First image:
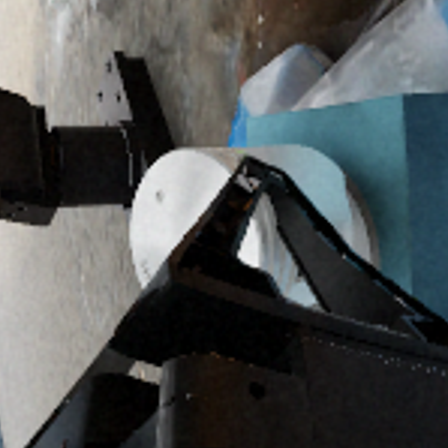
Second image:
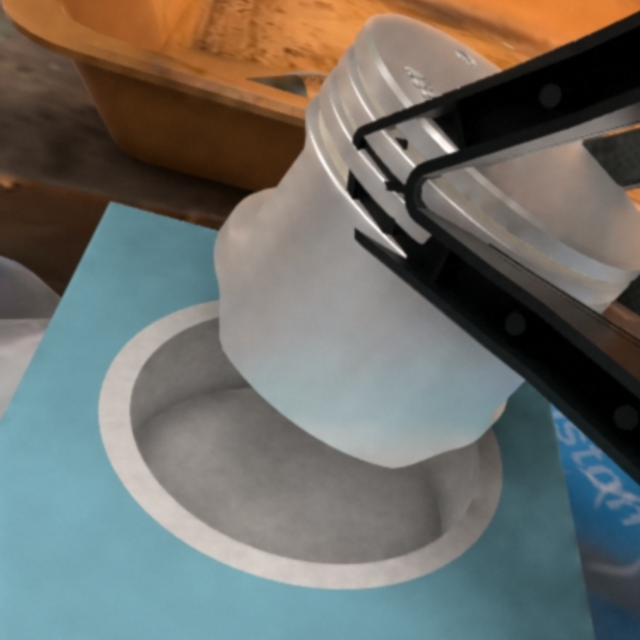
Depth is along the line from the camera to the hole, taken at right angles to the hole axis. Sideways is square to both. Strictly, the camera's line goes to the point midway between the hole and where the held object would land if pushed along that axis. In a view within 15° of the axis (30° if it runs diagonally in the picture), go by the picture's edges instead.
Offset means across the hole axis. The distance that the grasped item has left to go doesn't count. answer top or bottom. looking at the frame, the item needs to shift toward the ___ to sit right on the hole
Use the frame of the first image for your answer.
bottom
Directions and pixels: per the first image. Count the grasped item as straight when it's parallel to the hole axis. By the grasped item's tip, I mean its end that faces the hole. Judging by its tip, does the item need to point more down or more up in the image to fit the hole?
down
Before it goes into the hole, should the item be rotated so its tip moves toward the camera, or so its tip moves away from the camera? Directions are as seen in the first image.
It should be rotated so its tip moves toward the camera.
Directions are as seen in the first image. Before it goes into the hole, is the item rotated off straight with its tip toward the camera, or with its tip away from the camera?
It's rotated with its tip away from the camera.
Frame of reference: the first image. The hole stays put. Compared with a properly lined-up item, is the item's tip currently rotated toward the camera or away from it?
The tip is rotated 17° away from the camera.
